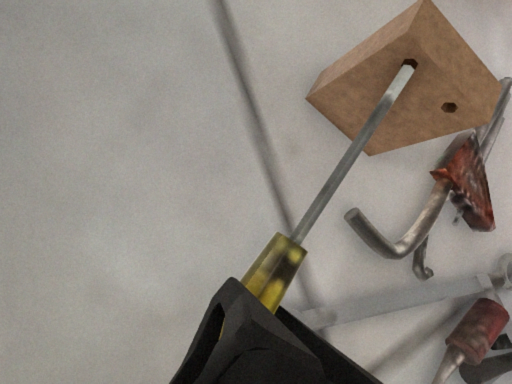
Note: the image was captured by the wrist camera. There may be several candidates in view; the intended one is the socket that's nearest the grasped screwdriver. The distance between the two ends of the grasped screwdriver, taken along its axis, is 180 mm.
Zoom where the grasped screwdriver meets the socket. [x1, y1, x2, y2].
[360, 30, 460, 130]
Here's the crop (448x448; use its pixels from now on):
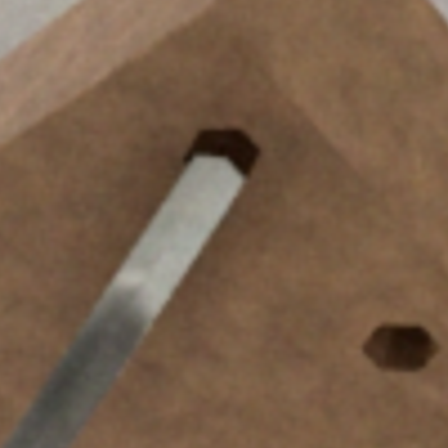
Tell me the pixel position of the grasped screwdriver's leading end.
(215, 175)
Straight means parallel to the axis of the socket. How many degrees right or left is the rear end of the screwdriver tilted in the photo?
6° left.
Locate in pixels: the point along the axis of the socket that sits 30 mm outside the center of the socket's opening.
(121, 365)
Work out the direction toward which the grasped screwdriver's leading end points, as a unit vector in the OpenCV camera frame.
[0.56, -0.82, 0.13]
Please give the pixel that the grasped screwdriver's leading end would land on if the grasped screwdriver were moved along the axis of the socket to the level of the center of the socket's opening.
(225, 155)
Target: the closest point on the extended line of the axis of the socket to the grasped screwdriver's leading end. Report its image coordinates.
(212, 175)
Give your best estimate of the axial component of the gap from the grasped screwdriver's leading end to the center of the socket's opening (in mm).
2.9 mm
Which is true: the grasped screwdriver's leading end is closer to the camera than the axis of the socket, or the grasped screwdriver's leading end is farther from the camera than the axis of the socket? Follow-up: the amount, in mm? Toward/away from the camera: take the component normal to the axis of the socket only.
Closer, 0.2 mm
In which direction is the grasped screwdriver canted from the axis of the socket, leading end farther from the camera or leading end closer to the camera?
Closer
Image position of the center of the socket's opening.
(222, 156)
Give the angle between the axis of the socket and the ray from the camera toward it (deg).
42°
